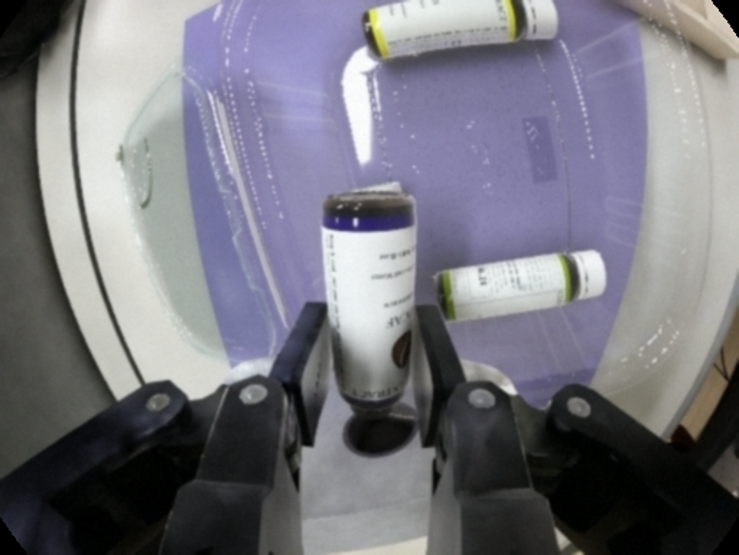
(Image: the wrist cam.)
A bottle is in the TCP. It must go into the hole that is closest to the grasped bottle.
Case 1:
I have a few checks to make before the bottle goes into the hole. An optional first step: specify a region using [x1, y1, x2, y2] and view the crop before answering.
[100, 95, 560, 555]
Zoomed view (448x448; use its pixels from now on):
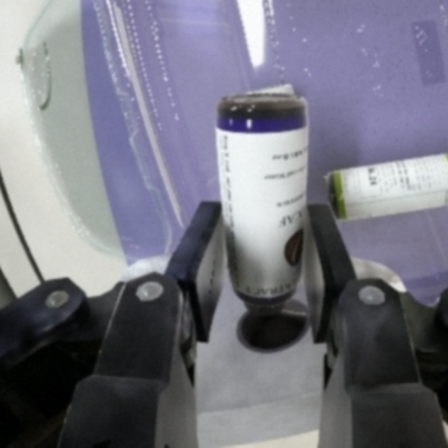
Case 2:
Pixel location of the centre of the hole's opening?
(272, 323)
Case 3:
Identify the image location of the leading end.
(265, 299)
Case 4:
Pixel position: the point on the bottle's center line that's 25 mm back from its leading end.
(264, 244)
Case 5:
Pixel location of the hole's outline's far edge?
(265, 303)
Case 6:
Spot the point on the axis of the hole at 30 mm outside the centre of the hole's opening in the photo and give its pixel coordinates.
(254, 272)
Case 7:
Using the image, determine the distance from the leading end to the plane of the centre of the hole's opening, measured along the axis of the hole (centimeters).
2.53
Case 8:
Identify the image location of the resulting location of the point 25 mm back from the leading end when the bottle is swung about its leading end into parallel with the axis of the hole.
(245, 243)
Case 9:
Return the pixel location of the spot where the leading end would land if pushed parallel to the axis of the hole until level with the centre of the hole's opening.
(281, 341)
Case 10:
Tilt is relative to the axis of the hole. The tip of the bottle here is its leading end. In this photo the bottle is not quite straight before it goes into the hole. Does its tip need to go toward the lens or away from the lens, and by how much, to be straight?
Toward the lens, 7°
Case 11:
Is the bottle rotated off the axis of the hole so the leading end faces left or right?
left
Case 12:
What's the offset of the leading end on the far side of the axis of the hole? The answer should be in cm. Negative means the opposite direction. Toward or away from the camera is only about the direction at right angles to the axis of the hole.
-1.20
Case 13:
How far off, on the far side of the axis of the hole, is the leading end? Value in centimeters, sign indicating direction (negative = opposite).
-1.20
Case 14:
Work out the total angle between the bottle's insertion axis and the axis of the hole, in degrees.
14
